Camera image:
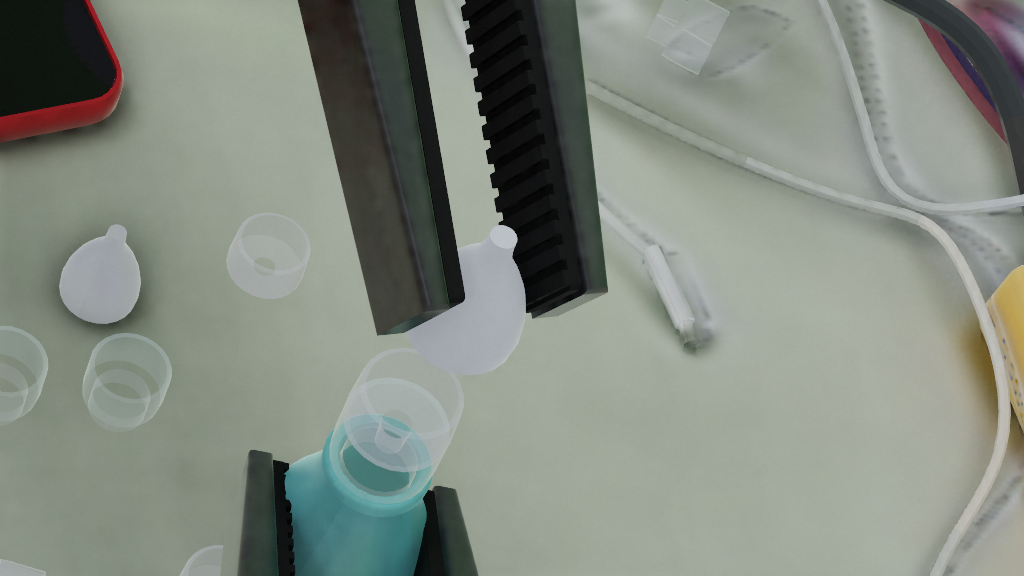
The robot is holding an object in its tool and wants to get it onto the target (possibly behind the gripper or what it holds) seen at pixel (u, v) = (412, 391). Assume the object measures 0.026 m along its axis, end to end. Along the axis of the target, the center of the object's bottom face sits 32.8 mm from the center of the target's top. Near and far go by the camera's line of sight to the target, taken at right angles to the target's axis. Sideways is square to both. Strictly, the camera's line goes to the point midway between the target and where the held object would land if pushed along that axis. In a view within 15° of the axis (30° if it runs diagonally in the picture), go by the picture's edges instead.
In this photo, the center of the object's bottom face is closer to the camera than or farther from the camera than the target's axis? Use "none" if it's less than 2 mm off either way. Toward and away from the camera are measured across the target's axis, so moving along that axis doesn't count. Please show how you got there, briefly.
Leading end at (459, 326), target at (412, 391)
Gap along the axis ≈ 32.8 mm
Pushed straight on, it lands at (407, 428)
Its miss has a component of 34.8 px closer to the camera
Scale that way ≈ 4.61 px/mm
Offset = 34.8 / 4.61 = 7.5 mm
So: Closer
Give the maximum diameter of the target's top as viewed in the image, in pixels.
108 px
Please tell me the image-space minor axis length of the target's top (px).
87 px
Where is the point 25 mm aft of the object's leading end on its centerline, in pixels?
(501, 240)
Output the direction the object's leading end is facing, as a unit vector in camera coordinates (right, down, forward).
[-0.28, 0.56, 0.78]
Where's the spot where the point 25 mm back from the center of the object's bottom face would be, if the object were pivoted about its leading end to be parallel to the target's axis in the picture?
(502, 241)
